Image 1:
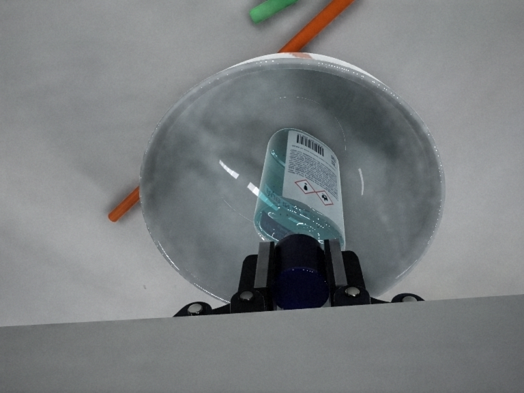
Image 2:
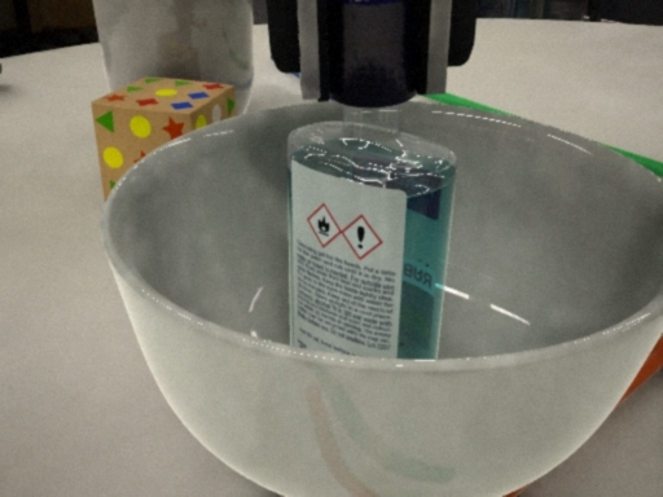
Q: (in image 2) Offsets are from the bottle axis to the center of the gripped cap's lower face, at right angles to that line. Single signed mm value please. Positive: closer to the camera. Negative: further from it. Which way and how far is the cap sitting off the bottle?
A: 2

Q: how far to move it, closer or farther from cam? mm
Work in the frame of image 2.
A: farther, 2 mm

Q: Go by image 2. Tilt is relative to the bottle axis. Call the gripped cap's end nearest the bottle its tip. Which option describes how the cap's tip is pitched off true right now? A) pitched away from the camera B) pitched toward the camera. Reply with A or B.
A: A

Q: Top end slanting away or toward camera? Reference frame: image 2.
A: toward

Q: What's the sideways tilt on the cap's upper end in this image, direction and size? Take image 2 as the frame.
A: Left, 3°

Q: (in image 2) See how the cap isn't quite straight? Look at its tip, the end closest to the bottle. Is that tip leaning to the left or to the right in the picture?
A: Right

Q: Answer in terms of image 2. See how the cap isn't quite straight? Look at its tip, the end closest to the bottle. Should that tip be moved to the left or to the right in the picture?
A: Left
